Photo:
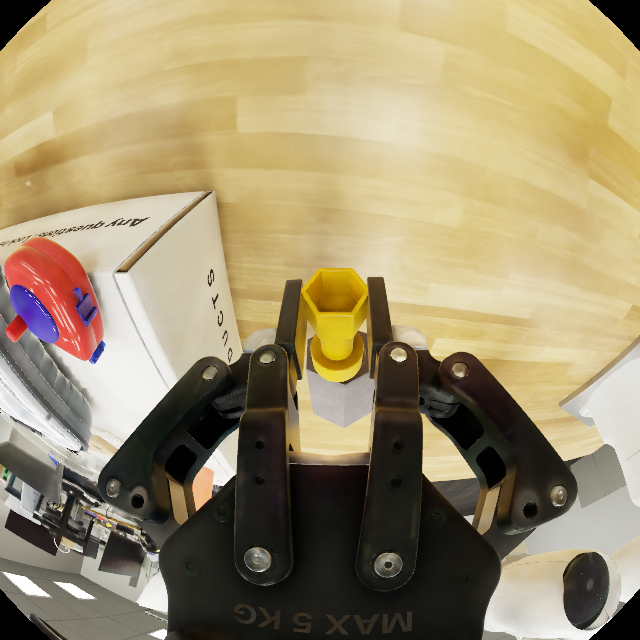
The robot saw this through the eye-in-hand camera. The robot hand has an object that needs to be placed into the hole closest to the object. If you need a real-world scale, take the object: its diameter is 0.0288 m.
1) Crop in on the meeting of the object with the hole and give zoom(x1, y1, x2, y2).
zoom(210, 190, 430, 410)
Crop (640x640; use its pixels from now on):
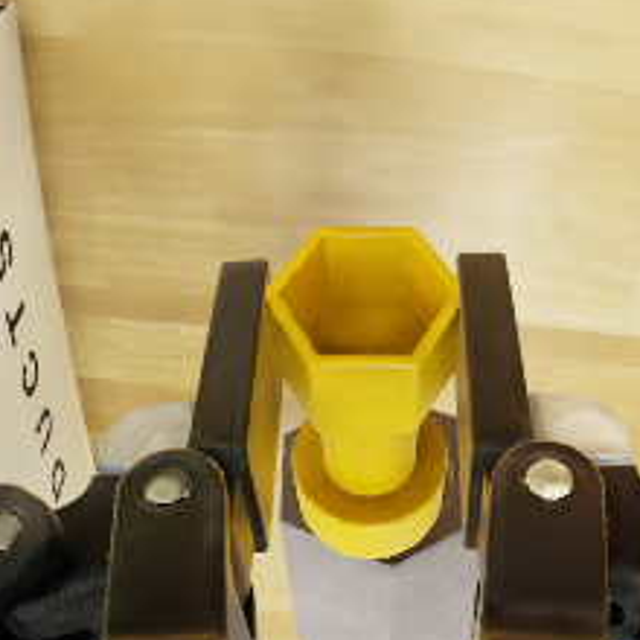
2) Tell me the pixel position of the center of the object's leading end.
(370, 493)
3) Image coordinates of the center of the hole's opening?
(385, 470)
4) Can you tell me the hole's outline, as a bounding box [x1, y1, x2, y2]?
[316, 423, 453, 524]
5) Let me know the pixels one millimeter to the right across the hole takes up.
4.6
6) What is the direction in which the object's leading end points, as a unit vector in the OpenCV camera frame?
[0.06, 0.54, 0.84]
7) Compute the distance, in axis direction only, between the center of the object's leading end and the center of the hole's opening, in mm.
7 mm
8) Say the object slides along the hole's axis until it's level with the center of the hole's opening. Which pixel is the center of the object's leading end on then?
(371, 515)
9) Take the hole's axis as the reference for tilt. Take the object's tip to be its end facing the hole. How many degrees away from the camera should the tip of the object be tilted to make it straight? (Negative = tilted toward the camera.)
-16°
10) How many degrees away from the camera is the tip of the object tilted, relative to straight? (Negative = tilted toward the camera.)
16°
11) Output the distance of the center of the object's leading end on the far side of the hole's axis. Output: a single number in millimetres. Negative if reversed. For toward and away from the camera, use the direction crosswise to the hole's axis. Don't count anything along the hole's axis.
-13
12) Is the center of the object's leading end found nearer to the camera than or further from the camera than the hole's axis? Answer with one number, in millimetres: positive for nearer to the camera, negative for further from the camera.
13
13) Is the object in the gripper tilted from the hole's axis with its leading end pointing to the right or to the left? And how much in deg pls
0°
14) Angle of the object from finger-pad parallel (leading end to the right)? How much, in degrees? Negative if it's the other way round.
-2
